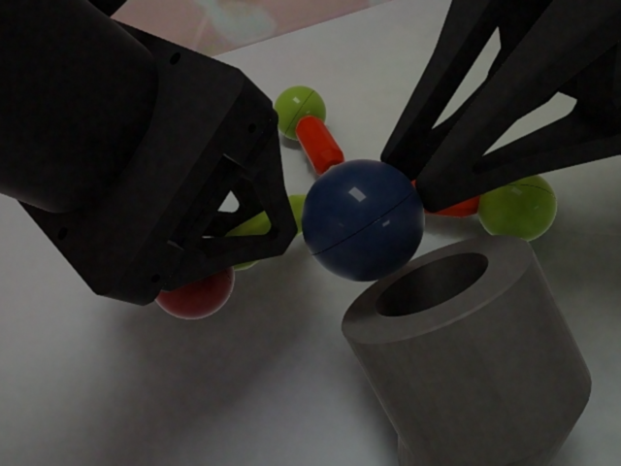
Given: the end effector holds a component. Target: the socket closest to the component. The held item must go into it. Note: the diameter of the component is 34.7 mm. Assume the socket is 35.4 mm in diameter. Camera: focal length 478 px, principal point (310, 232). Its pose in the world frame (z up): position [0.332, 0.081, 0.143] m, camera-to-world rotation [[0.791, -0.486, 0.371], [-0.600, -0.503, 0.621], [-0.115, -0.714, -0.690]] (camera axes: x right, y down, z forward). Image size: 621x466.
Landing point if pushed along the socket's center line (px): (408, 296)
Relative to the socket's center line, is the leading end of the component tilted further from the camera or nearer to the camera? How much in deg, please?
Nearer, 3.4°
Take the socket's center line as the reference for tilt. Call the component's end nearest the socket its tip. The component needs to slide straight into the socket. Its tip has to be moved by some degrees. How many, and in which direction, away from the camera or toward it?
3.4 degrees, away from the camera.
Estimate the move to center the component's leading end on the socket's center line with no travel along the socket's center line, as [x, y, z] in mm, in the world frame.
[7.8, -0.9, 0.8]
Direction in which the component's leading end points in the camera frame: [0.55, 0.83, 0.07]
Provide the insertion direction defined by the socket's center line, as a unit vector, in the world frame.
[0.00, -0.63, -0.78]
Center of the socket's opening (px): (429, 282)
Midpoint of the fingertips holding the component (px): (403, 187)
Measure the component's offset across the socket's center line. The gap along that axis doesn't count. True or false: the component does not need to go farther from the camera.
False
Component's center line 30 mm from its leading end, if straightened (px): (347, 178)
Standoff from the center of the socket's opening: 8.7 mm
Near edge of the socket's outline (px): (441, 303)
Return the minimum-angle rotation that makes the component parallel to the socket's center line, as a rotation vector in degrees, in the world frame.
[6, 2, -2]
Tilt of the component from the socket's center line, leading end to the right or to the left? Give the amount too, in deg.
Right, 5.6°
